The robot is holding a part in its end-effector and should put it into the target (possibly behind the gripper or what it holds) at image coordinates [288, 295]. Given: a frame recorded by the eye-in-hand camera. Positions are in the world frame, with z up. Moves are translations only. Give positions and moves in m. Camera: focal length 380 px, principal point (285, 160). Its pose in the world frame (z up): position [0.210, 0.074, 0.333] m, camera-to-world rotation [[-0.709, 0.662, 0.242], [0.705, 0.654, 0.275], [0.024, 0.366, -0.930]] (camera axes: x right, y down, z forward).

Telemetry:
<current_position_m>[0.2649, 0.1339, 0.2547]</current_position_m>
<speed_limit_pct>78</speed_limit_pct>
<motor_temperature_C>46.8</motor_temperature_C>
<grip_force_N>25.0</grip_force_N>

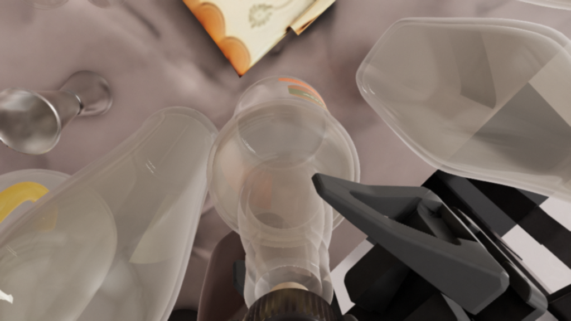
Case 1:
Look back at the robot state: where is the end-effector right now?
[0.2649, 0.1339, 0.2547]
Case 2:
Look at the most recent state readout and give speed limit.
78%
